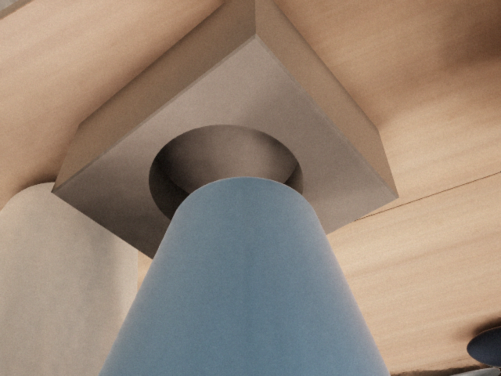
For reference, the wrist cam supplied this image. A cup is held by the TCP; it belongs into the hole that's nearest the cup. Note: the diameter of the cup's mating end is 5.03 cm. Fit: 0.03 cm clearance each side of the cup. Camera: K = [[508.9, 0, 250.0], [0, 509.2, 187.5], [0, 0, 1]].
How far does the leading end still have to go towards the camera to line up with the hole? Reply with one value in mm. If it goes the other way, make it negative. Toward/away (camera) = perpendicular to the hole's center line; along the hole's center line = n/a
-3.5
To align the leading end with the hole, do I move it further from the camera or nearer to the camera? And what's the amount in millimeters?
Further, 3.5 mm
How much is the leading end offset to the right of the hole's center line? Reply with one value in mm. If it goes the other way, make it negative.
6.3
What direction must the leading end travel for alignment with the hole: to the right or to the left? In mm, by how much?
Left, 6.3 mm
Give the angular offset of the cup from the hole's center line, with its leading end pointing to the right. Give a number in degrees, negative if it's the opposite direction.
0
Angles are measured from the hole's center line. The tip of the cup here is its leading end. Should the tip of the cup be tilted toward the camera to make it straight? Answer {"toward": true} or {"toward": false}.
{"toward": false}
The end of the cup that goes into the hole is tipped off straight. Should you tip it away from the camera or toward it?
away
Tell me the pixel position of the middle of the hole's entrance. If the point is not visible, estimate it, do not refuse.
x=226, y=187
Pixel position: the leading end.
x=245, y=223
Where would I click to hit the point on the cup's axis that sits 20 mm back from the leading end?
x=245, y=280
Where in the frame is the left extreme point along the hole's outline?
x=149, y=185
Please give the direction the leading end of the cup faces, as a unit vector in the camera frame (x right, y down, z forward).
[0.00, -0.71, 0.70]
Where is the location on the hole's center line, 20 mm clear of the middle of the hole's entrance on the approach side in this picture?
x=224, y=232
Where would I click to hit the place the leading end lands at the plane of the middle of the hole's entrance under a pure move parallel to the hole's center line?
x=245, y=180
